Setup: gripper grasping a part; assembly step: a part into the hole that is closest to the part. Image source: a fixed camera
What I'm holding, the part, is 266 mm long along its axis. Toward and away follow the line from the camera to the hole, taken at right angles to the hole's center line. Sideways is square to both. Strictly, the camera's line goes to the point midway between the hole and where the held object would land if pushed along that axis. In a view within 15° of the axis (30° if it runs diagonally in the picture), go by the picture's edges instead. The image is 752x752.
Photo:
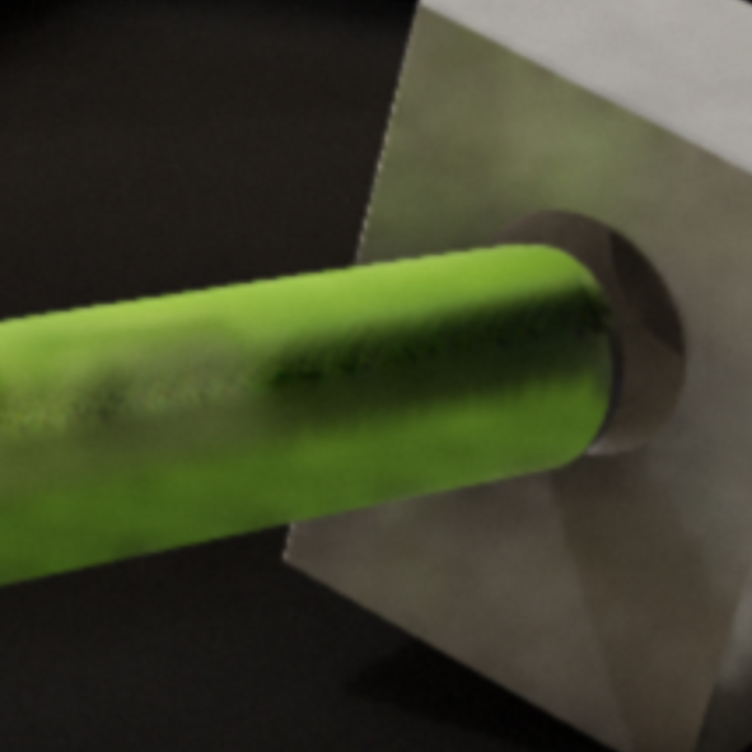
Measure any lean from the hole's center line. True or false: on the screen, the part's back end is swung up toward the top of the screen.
True

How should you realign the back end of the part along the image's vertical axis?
Tilt it down

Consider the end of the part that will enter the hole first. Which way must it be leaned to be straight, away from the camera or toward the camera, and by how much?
Away from the camera, 4°

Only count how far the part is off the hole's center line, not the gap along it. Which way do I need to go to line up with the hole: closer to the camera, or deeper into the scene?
Closer to the camera.

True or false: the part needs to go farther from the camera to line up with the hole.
False

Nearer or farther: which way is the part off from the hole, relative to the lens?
Farther
